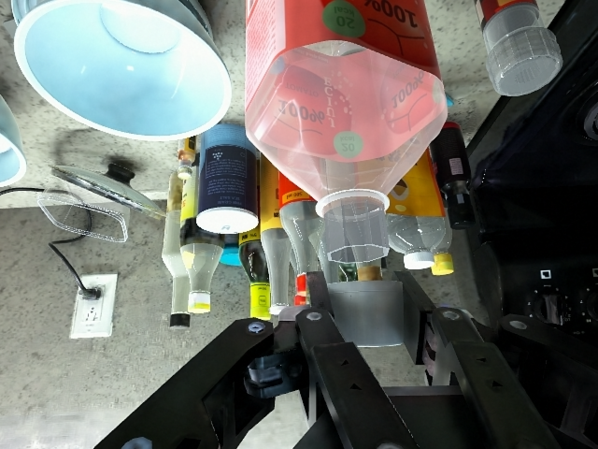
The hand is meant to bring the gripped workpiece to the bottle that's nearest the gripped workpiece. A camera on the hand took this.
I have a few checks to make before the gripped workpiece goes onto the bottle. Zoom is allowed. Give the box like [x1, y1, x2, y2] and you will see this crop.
[290, 210, 450, 370]
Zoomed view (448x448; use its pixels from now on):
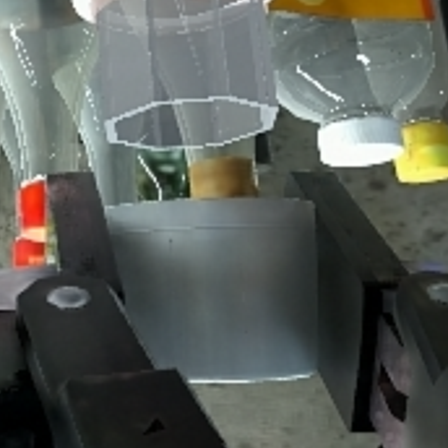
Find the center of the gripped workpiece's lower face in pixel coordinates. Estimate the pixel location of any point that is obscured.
(200, 208)
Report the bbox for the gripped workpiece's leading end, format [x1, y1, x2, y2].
[89, 196, 313, 219]
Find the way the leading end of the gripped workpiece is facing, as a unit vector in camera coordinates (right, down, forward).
[-0.03, -0.97, 0.25]
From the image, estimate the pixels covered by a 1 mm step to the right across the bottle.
6.7
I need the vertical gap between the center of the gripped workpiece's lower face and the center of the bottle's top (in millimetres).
13
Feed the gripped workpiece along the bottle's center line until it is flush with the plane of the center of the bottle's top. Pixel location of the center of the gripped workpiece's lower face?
(191, 125)
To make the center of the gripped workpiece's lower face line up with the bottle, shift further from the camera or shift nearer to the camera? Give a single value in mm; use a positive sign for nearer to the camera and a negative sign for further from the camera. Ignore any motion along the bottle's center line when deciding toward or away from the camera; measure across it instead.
0
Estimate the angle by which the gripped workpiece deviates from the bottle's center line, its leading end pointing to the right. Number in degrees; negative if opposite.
2
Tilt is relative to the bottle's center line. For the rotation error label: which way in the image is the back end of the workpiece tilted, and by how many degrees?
Left, 2°
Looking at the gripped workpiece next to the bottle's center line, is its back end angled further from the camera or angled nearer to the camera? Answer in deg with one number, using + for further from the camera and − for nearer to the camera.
7
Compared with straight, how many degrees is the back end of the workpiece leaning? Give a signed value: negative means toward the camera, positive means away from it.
+7°
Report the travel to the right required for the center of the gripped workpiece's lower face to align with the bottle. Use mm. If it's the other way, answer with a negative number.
0
